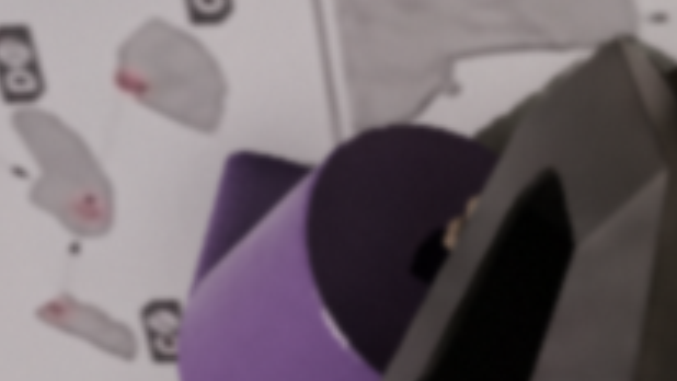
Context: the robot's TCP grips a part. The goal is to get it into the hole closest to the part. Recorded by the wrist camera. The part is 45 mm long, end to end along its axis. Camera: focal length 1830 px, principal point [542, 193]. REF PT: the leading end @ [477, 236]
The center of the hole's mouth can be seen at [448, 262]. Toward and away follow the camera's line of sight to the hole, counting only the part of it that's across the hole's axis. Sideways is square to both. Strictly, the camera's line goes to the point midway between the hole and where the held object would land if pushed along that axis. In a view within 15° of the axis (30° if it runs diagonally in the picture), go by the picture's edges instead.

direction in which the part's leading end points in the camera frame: [-0.60, 0.35, 0.73]
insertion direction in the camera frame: [-0.54, 0.43, 0.72]
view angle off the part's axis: 41°
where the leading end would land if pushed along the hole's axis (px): [429, 275]

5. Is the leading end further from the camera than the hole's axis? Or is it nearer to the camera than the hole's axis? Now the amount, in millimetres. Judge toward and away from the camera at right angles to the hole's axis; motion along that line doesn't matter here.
nearer, 2.9 mm

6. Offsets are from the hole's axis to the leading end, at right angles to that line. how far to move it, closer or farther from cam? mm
farther, 2.9 mm
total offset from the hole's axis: 2.9 mm
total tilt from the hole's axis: 6°
